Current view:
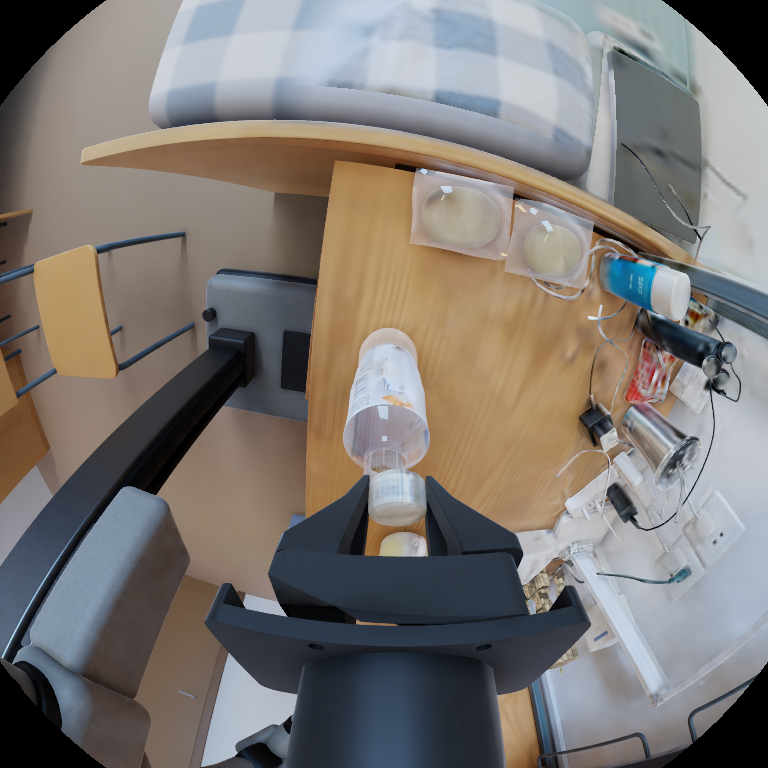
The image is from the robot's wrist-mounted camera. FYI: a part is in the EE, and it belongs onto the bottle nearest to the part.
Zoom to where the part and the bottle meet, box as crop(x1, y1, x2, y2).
crop(330, 400, 460, 530)
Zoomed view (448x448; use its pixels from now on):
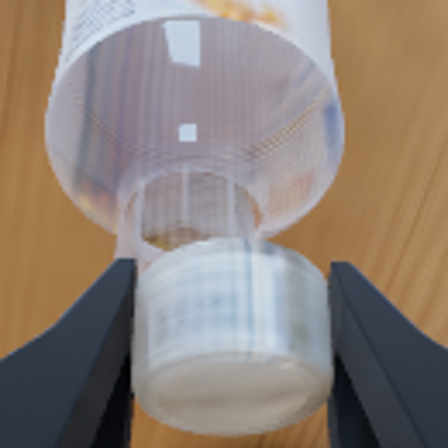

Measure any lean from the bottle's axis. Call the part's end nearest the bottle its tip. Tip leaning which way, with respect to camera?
Toward the camera.

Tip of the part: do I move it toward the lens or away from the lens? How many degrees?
Away from the lens, 12°

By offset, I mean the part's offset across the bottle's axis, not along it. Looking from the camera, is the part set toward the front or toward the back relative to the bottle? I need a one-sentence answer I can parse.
It is set toward the front.

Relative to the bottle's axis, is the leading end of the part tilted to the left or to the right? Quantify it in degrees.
Left, 1 degree

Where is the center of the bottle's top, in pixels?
[184, 272]

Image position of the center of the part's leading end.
[230, 286]

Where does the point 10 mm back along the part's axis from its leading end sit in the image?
[231, 342]

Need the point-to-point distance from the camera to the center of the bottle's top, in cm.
19.4 cm

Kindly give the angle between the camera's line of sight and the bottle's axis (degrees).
44 degrees

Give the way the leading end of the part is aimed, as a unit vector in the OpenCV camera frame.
[0.00, -0.63, 0.77]

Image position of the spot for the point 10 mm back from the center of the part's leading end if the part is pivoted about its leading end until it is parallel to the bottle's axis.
[230, 334]

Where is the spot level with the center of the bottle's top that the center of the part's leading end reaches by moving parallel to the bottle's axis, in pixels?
[228, 216]
